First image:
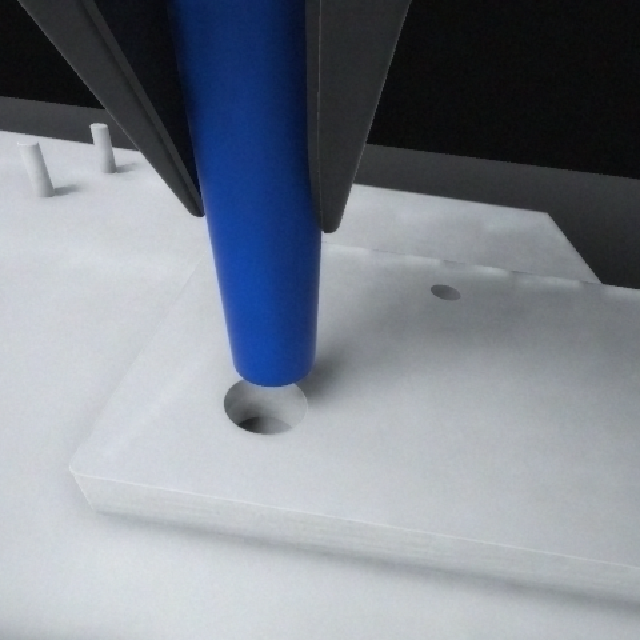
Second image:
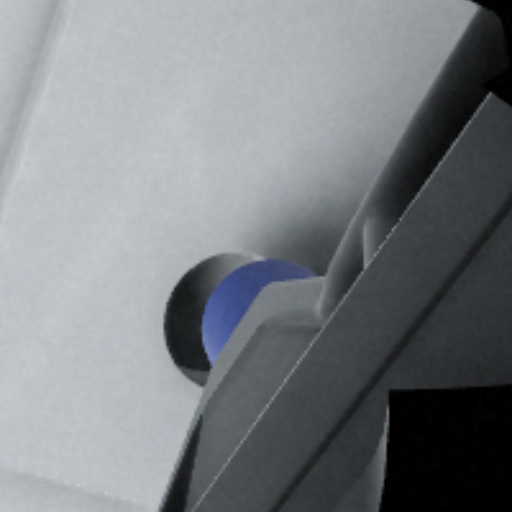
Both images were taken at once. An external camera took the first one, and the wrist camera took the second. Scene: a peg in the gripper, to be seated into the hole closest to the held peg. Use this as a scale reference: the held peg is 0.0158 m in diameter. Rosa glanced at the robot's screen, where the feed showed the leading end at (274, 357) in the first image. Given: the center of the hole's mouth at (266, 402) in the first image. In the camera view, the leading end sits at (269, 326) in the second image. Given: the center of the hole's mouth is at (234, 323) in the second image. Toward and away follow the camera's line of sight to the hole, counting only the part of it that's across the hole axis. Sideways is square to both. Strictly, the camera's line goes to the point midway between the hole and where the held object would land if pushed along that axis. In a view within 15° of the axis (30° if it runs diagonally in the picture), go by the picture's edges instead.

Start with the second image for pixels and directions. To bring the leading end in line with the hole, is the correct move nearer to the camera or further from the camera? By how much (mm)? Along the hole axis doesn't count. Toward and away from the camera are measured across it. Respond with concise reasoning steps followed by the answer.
The second image: leading end at (269, 326), hole at (234, 323)
The first image: leading end at (274, 357), hole at (266, 402)
Let g be the gap along the axis, d the offset away from the second image's camera, and s the offset downward in the second image
s ≈ -1.9 mm
In the second image it looks 3.6 mm out along the axis: 0.3 g + 0.95 d + 0.02 s = 3.6
In the first image it looks 8.6 mm out along the axis: 0.71 g - 0.26 d - 0.66 s = 8.6
Solving: g = 10.5 mm, d = 0.5 mm
Final answer: 0.5 mm nearer
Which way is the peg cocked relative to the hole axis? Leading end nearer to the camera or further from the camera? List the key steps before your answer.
If it were straight, the peg would be seen about 19° from end-on
It's seen about 17° from end-on
Its tail end leans 19 - 17 = 2° nearer to the camera, so its leading end points further from the camera
Final answer: Further
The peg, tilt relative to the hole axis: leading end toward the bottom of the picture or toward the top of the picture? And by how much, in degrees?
8° up
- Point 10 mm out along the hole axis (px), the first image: (268, 364)
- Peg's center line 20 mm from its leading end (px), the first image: (267, 261)
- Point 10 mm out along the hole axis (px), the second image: (256, 337)
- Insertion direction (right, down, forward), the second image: [-0.22, -0.09, 0.97]
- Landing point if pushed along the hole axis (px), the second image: (245, 311)
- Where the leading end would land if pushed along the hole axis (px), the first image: (271, 397)
